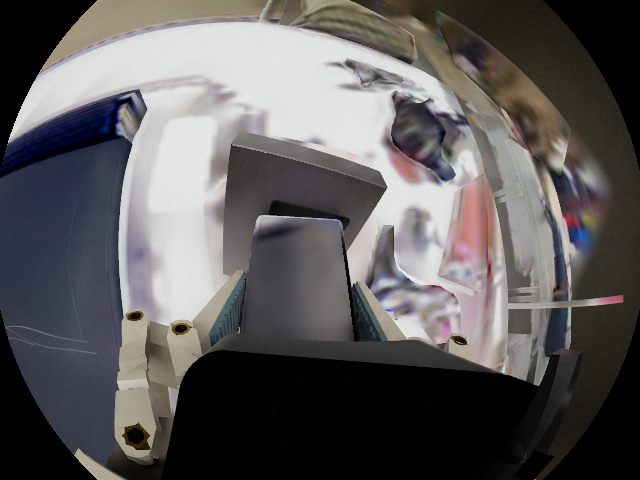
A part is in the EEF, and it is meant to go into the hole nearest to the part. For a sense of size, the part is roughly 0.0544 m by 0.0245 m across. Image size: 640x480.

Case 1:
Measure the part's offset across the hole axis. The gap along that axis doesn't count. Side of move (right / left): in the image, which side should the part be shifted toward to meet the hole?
Right

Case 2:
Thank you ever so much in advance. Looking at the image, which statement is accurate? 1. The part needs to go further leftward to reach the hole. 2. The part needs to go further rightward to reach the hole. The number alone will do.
2

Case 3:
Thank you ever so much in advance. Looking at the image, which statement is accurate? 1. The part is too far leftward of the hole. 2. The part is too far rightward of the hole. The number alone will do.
1

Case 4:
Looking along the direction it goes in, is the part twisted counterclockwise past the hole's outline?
Yes.

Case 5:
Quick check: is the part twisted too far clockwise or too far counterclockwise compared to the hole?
counterclockwise

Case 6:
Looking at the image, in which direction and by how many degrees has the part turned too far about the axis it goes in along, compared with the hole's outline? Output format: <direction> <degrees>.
counterclockwise 11.6

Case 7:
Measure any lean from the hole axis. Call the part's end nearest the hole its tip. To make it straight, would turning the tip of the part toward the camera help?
No

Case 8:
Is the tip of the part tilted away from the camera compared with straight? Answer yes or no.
no

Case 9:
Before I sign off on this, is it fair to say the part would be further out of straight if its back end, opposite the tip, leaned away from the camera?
Yes
